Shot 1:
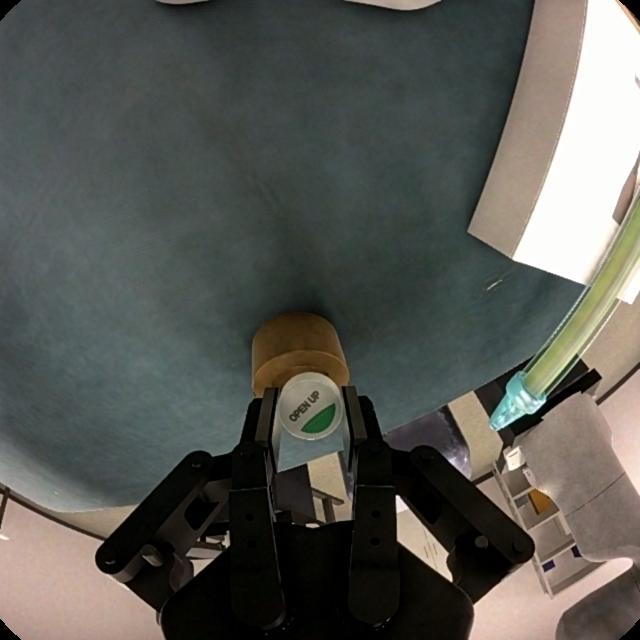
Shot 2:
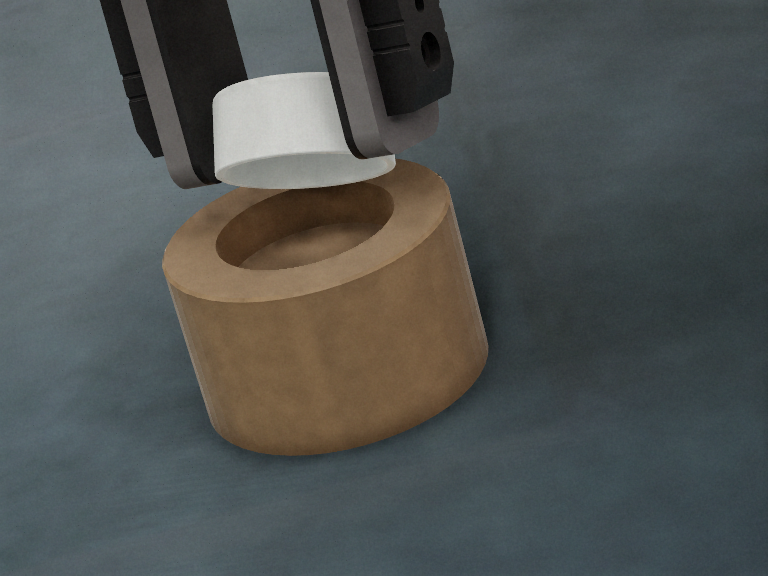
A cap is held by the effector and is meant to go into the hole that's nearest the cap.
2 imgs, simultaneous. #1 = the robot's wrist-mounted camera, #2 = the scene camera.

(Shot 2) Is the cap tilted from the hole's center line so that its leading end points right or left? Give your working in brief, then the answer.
Leading end at (305, 171)
10 mm back along its center line: (301, 114)
If it were straight, that would be at (290, 119)
The difference has a component of 12.1 px right
At about 5.86 px/mm, that's 12.1 / 5.86 = 2.1 mm
Its rear end leans asin(2.1 / 10) = 12° that way, so its leading end points left
Final answer: Left
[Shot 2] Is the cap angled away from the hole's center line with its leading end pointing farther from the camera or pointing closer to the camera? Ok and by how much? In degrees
Closer, 35 degrees
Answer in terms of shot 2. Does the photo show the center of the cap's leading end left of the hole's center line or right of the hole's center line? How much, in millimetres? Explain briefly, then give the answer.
Leading end at (305, 171), hole at (304, 224)
Gap along the axis ≈ 10.4 mm
Pushed straight in, it lands at (320, 224)
Its miss has a component of 15.0 px right
Scale that way ≈ 5.77 px/mm
Offset = 15.0 / 5.77 = 2.6 mm
Final answer: Right, 2.6 mm
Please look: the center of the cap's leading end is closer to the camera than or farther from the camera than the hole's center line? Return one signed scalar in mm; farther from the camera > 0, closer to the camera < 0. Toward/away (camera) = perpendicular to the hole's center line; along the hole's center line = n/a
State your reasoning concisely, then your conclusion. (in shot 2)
Shot 2: leading end at (305, 171), hole at (304, 224)
Shot 1: leading end at (310, 401), hole at (301, 386)
Let g be the gap along the axis, d the offset away from shot 2's camera, and s the offset to the right in shot 2
s ≈ 2.6 mm
In shot 2 it looks 8.7 mm out along the axis: 0.91 g + 0.42 d = 8.7
In shot 1 it looks 8.4 mm out along the axis: 0.77 g - 0.56 d - 0.3 s = 8.4
Solving: g = 10.5 mm, d = -2.0 mm
Final answer: -2.0
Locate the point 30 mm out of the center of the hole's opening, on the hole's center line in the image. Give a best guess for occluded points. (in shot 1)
(309, 435)
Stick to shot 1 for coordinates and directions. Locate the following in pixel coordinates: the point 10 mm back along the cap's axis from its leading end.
(310, 408)
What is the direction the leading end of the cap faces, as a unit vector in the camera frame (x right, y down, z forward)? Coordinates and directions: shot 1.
[-0.02, -0.03, 1.00]
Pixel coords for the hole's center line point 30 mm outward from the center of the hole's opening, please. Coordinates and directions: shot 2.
(260, 68)
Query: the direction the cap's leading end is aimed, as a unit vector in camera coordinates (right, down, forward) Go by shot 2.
[0.07, 0.99, -0.15]
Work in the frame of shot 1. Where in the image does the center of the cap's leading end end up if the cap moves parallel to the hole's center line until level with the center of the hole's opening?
(307, 386)
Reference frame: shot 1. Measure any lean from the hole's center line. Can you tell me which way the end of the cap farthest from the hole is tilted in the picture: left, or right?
Left
